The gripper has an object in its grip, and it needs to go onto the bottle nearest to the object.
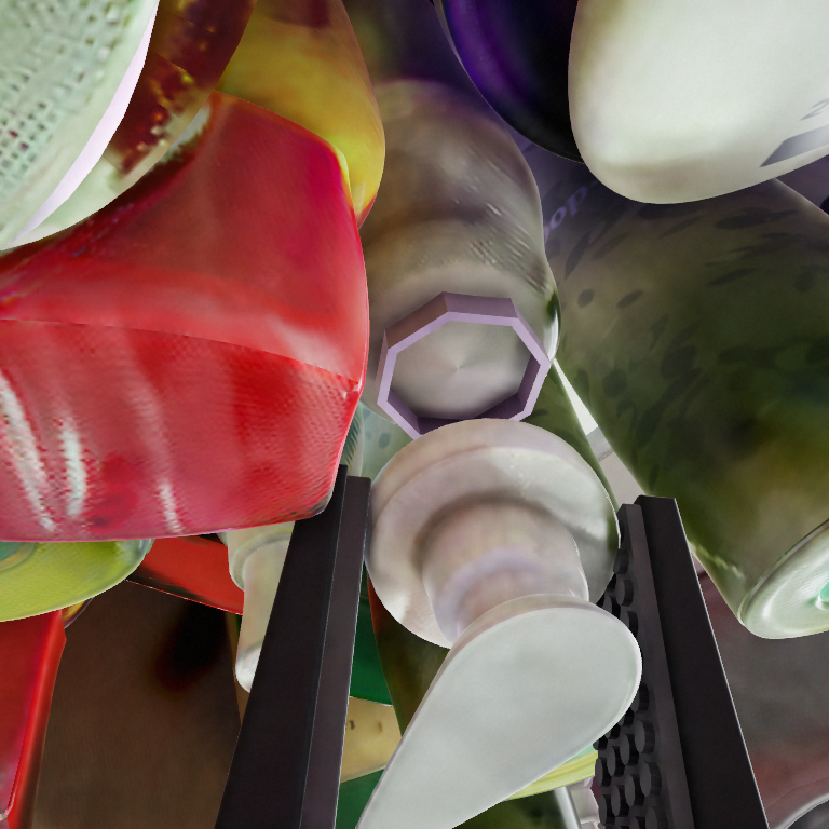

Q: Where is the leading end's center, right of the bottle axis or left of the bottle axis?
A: Left

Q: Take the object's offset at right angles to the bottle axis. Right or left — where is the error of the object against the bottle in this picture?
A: Left

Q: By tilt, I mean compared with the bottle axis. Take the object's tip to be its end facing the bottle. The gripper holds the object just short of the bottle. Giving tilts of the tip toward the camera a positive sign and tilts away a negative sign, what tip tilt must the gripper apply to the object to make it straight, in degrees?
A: +14.2°

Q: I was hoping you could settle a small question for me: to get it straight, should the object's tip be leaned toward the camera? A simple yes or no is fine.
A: Yes

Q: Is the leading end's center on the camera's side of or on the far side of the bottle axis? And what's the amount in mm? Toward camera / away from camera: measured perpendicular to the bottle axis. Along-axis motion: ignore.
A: Far side, 3 mm

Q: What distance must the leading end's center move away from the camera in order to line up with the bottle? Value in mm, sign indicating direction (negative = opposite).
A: -3
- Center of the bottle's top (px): (463, 383)
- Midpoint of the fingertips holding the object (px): (481, 535)
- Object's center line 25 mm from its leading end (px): (518, 671)
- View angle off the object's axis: 37.1 degrees
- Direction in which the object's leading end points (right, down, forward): [-0.07, -0.47, 0.88]
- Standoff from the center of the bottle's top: 24 mm
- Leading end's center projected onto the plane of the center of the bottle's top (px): (453, 402)
